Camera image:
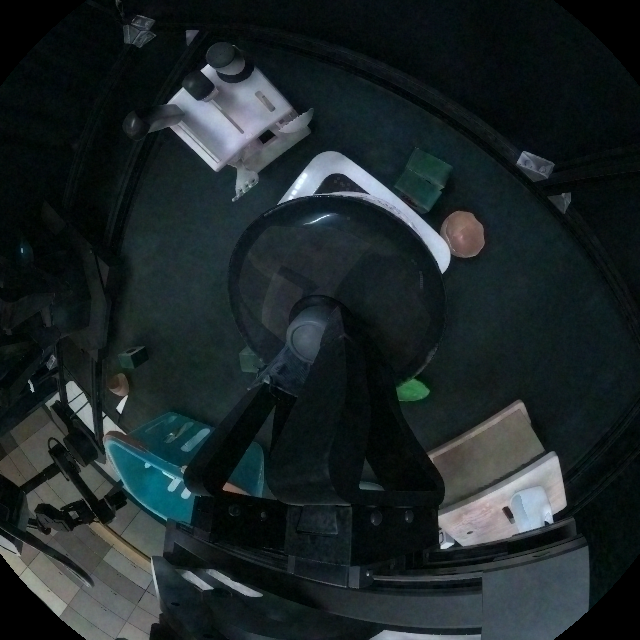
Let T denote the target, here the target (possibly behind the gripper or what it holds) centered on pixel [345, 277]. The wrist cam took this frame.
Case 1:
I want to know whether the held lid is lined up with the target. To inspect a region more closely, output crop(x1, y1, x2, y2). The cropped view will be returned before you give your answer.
crop(120, 40, 500, 420)
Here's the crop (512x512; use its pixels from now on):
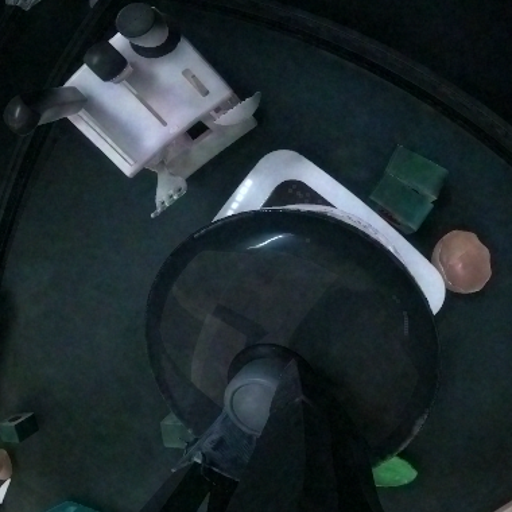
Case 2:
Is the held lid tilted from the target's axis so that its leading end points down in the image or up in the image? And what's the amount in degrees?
up, 14°
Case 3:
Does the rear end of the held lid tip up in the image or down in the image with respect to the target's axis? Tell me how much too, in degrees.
down, 14°
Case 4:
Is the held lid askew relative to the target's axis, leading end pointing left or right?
right
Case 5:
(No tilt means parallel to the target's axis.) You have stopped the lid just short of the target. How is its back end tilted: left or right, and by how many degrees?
Left, 6°
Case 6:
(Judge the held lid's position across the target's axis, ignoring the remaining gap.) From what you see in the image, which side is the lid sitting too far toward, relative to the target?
The left
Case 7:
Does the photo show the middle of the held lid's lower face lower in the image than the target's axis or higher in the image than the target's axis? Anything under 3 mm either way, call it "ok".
lower
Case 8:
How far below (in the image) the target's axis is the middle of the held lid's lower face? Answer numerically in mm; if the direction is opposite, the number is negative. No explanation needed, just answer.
+8.8
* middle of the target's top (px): (304, 320)
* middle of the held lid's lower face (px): (283, 364)
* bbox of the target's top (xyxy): [195, 204, 418, 424]
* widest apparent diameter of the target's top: 225 px
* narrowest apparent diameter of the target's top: 219 px
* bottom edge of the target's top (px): (301, 426)
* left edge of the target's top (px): (195, 317)
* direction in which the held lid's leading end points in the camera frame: [0.29, -0.52, 0.80]
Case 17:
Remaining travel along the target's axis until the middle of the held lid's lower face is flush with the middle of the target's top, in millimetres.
Hard to tell when looking along the axis: about 38 to 57 mm. A side view would help.
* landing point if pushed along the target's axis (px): (298, 337)
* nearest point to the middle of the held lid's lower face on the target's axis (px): (291, 341)
